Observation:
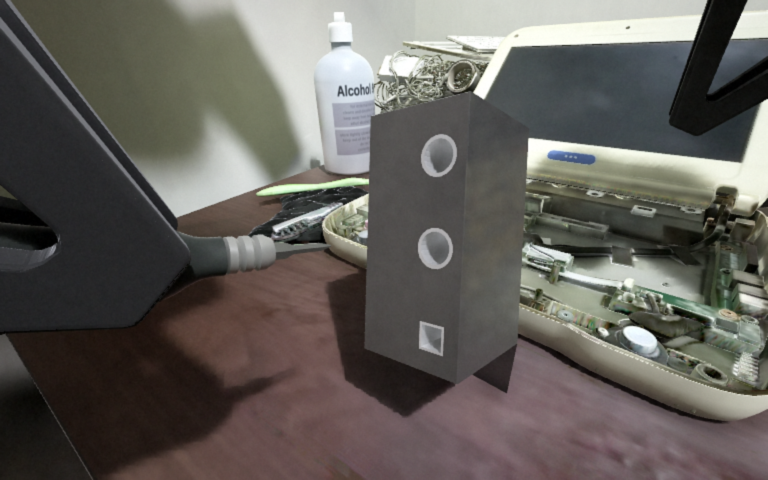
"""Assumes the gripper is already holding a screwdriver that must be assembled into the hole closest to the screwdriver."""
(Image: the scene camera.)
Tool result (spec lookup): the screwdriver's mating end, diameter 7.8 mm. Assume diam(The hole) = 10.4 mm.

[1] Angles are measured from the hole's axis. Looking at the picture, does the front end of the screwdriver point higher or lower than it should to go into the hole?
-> higher

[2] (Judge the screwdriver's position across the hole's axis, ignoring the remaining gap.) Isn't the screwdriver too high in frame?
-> Yes

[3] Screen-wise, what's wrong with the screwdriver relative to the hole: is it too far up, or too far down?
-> It's too far up on the screen.

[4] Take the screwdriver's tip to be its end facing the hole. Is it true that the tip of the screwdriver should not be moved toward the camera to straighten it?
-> Yes

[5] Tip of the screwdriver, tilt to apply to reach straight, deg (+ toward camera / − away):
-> -10°

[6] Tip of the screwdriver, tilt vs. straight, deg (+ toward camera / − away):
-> 10°

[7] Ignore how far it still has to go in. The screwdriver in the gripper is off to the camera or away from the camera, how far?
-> Away from the camera, 7.6 mm.

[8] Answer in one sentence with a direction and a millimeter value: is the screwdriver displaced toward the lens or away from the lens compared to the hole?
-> It is displaced 7.6 mm away from the lens.

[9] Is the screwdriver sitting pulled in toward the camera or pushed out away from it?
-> Pushed out away from the camera, 7.6 mm.
